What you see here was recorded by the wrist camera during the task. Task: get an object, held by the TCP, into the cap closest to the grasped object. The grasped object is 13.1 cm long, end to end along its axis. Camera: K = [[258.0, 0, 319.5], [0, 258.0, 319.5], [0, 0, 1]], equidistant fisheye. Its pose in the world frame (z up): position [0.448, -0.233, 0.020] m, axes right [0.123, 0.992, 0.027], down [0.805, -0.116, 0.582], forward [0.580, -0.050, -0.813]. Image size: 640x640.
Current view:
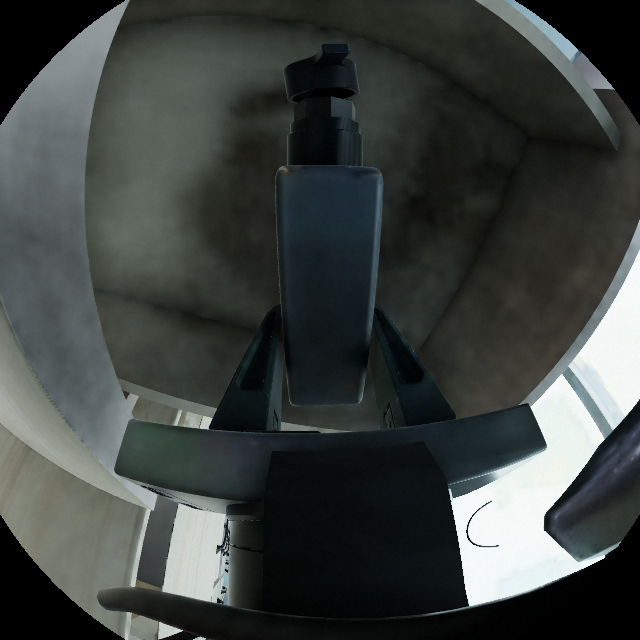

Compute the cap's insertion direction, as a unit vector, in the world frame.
[-1.00, 0.00, 0.00]
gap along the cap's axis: 0.0057 m
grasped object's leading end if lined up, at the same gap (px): (325, 107)
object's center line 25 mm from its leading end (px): (325, 160)
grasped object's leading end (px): (325, 106)
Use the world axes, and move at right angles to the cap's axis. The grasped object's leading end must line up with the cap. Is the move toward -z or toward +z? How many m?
-z, 0.0040 m
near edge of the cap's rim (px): (322, 88)
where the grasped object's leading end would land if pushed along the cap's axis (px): (323, 93)
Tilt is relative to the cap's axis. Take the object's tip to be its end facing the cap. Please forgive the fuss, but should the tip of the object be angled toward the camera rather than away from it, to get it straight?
Yes
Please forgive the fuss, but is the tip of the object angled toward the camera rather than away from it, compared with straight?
No
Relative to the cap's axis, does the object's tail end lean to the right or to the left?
left
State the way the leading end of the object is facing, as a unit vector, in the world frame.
[-0.98, 0.13, -0.12]
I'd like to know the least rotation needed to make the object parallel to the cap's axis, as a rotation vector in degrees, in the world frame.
[0, 7, 7]
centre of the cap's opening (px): (323, 96)
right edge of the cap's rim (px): (355, 93)
